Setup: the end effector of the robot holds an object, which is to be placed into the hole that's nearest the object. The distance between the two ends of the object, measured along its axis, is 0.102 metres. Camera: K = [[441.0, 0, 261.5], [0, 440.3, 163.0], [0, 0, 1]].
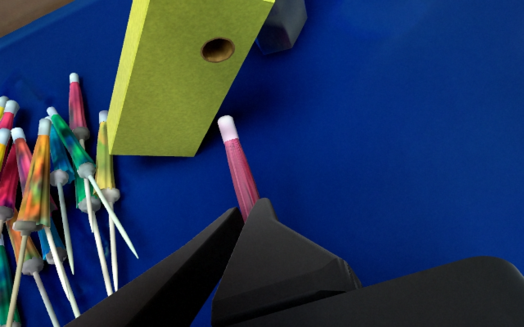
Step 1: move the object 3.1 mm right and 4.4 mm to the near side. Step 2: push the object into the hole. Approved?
No. Tilt the object's rear end 3° left and 20° to the near side, pivoting on its leading end. Then make that move, and push it straight in.
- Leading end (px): [224, 116]
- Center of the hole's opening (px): [217, 50]
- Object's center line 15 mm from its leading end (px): [237, 160]
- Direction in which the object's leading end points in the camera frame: [-0.29, -0.95, 0.14]
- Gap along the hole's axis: 24.2 mm
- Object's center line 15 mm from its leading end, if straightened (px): [233, 156]
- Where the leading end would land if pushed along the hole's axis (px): [211, 61]
